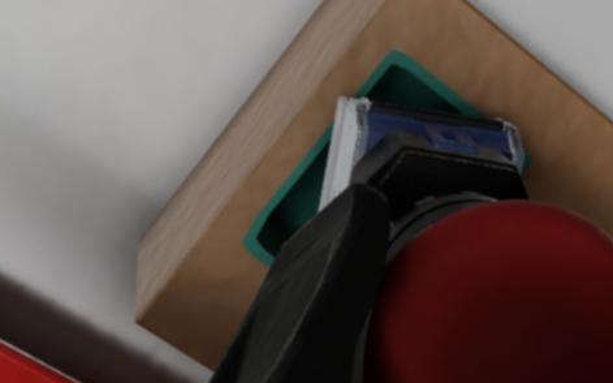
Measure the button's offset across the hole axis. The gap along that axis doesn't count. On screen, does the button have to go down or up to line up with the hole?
Down

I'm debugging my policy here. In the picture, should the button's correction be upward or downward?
Downward

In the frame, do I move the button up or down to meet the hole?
down

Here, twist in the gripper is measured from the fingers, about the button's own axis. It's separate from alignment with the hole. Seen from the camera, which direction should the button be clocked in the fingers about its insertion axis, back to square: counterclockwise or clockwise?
clockwise

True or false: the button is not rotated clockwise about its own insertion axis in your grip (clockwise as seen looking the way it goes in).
True

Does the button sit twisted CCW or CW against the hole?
It sits twisted 28.2° CCW.

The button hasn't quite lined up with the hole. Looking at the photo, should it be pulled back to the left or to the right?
It should be pulled back to the left.

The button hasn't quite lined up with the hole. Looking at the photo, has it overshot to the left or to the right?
It has overshot to the right.
